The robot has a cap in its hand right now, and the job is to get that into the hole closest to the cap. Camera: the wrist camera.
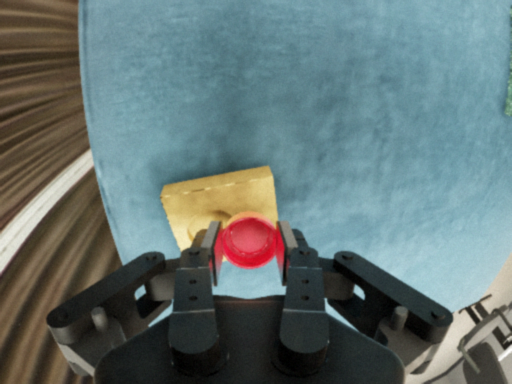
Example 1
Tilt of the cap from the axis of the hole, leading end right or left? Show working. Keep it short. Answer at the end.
Leading end at (249, 235)
10 mm back along its center line: (249, 242)
If it were straight, that would be at (251, 246)
The difference has a component of 1.4 px left
At about 1.75 px/mm, that's 1.4 / 1.75 = 0.8 mm
Its tail end leans asin(0.8 / 10) = 5° that way, so its leading end points right
Final answer: Right
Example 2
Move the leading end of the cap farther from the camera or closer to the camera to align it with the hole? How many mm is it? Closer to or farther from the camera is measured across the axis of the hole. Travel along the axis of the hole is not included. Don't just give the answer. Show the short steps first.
Leading end at (249, 235), hole at (213, 231)
Gap along the axis ≈ 19.1 mm
Pushed straight in, it lands at (246, 217)
Its miss has a component of 11.8 px closer to the camera
Scale that way ≈ 1.21 px/mm
Offset = 11.8 / 1.21 = 9.8 mm
Final answer: 9.8 mm farther
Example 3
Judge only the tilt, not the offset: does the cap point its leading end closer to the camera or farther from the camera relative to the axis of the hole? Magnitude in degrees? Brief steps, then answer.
Leading end at (249, 235)
10 mm back along its center line: (249, 242)
If it were straight, that would be at (251, 246)
The difference has a component of 3.1 px closer to the camera
At about 1.33 px/mm, that's 3.1 / 1.33 = 2.3 mm
Its tail end leans asin(2.3 / 10) = 13° that way, so its leading end points farther from the camera
Final answer: 13 degrees farther
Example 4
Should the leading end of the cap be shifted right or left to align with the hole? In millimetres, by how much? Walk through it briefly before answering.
Leading end at (249, 235), hole at (213, 231)
Gap along the axis ≈ 19.1 mm
Pushed straight in, it lands at (246, 217)
Its miss has a component of 34.2 px right
Scale that way ≈ 1.49 px/mm
Offset = 34.2 / 1.49 = 23.0 mm
Final answer: 23.0 mm left
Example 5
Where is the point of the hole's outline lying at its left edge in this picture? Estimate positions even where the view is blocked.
(187, 233)
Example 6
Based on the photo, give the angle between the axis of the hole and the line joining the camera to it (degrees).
37
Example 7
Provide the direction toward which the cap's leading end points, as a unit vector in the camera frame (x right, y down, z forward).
[-0.04, -0.27, 0.96]
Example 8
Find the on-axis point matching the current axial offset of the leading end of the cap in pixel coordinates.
(212, 250)
